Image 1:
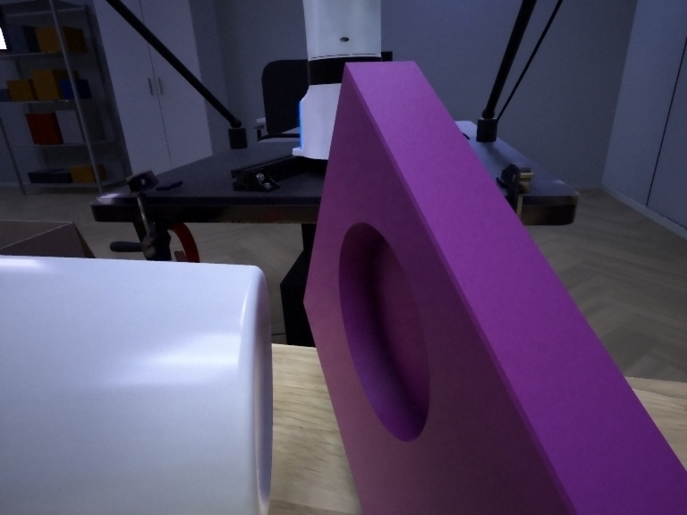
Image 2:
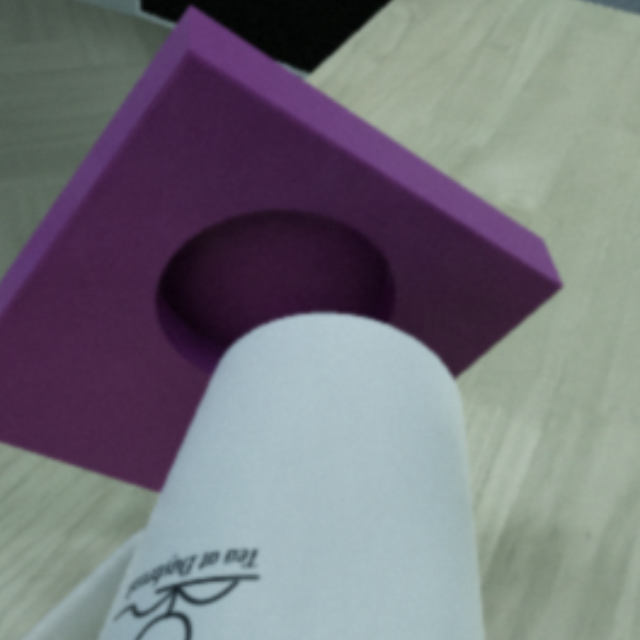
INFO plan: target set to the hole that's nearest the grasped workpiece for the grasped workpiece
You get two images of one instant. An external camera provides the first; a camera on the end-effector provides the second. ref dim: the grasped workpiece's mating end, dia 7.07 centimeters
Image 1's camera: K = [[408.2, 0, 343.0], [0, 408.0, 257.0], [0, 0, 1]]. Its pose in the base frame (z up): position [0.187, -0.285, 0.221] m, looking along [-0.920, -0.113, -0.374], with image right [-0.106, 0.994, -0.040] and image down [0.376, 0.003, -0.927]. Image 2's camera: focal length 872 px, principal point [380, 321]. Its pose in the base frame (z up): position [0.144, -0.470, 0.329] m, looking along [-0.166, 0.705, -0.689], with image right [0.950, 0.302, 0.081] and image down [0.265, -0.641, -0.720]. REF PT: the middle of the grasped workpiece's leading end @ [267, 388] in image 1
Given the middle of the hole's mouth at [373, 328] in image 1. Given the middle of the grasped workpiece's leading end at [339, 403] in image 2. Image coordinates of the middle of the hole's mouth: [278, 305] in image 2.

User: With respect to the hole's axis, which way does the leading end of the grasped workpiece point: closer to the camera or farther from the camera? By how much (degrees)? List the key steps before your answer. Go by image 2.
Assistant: If it were straight, the grasped workpiece would be seen about 50° from end-on
It's seen about 46° from end-on
Its tail end leans 50 - 46 = 4° closer to the camera, so its leading end points farther from the camera
Answer: farther, 4°
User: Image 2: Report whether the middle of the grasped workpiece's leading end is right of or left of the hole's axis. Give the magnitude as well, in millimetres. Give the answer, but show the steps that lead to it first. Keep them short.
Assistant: Leading end at [339, 403], hole at [278, 305]
Gap along the axis ≈ 38.4 mm
Pushed straight in, it lands at [326, 308]
Its miss has a component of 47.4 px right
Scale that way ≈ 3.3 px/mm
Offset = 47.4 / 3.3 = 14.4 mm
Answer: right, 14.4 mm
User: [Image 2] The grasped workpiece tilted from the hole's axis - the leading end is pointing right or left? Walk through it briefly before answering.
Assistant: Leading end at [339, 403]
50 mm back along its center line: [311, 559]
If it were straight, that would be at [361, 566]
The difference has a component of 49.1 px left
At about 4.31 px/mm, that's 49.1 / 4.31 = 11.4 mm
Its tail end leans asin(11.4 / 50) = 13° that way, so its leading end points right
Answer: right
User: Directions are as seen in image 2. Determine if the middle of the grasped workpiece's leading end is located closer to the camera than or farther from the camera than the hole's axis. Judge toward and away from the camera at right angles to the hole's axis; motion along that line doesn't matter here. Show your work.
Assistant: Image 2: leading end at [339, 403], hole at [278, 305]
Image 1: leading end at [267, 388], hole at [373, 328]
Let g be the gap along the axis, d the offset away from image 2's camera, and s the offset to the right in image 2
s ≈ 14.4 mm
In image 2 it looks 28.0 mm out along the axis: 0.68 g + 0.73 d - 0.03 s = 28.0
In image 1 it looks 9.5 mm across the axis (down is positive): 0.88 d + 0.48 s = 9.5
Solving: g = 38.7 mm, d = 2.9 mm
Answer: farther
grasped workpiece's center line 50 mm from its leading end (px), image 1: [76, 400]
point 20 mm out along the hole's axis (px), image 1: [316, 341]
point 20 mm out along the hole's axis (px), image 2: [282, 353]
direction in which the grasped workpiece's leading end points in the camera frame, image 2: [0.09, -0.65, 0.76]
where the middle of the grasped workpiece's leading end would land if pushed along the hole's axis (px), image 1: [393, 356]
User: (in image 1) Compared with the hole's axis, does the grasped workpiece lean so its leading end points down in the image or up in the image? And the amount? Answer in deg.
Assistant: down, 10°
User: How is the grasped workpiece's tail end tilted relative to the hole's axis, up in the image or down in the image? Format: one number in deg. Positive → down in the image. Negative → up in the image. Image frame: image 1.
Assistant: -10
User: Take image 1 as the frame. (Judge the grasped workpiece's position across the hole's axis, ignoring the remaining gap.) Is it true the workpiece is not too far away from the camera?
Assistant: Yes
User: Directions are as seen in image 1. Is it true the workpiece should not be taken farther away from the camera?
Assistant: No
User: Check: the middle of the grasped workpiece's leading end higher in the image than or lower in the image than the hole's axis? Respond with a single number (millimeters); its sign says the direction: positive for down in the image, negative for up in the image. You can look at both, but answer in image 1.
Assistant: 10.0
